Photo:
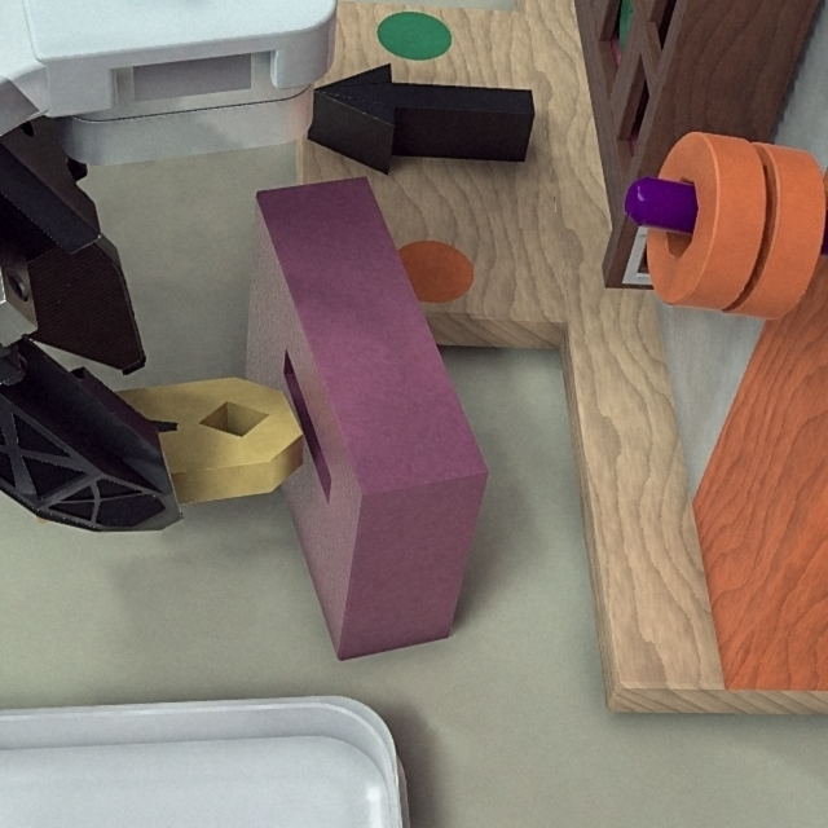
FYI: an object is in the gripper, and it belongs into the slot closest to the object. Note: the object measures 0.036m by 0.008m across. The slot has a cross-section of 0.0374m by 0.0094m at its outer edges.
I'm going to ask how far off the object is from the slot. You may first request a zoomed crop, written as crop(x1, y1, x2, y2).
crop(130, 290, 400, 560)
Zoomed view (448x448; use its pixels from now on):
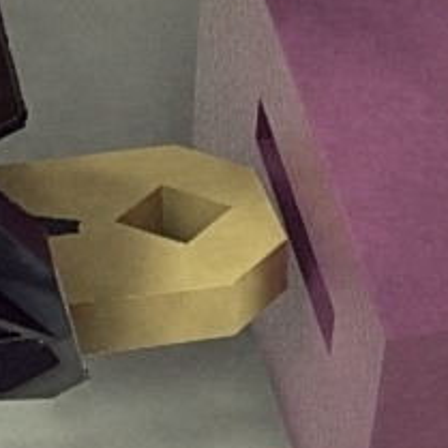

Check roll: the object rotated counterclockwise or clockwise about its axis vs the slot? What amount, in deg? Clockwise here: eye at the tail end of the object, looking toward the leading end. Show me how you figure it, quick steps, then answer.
Across its leading end, its midline runs from (271, 202) to (272, 254)
Matched to the slot, that would run from (274, 209) to (269, 246)
So it's rolled about 21° counterclockwise
Final answer: Counterclockwise, 21°

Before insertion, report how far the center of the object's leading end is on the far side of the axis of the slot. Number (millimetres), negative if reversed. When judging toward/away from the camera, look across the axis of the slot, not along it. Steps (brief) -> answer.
Leading end at (272, 228), slot at (293, 223)
Gap along the axis ≈ 2.9 mm
Pushed straight in, it lands at (293, 224)
Its miss has a component of 0.3 px away from the camera
Scale that way ≈ 1.62 px/mm
Offset = 0.3 / 1.62 = 0.2 mm
Final answer: +0.2

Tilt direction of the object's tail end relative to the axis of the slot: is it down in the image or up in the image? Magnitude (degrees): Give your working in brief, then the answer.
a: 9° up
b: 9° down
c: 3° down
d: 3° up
Leading end at (272, 228)
20 mm back along its center line: (121, 247)
If it were straight, that would be at (122, 254)
The difference has a component of 7.5 px up in the image
At about 7.74 px/mm, that's 7.5 / 7.74 = 1.0 mm
Its tail end leans asin(1.0 / 20) = 3° that way, so its leading end points down in the image
Final answer: d
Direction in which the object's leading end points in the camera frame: [0.96, -0.12, 0.26]
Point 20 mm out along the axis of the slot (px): (144, 249)
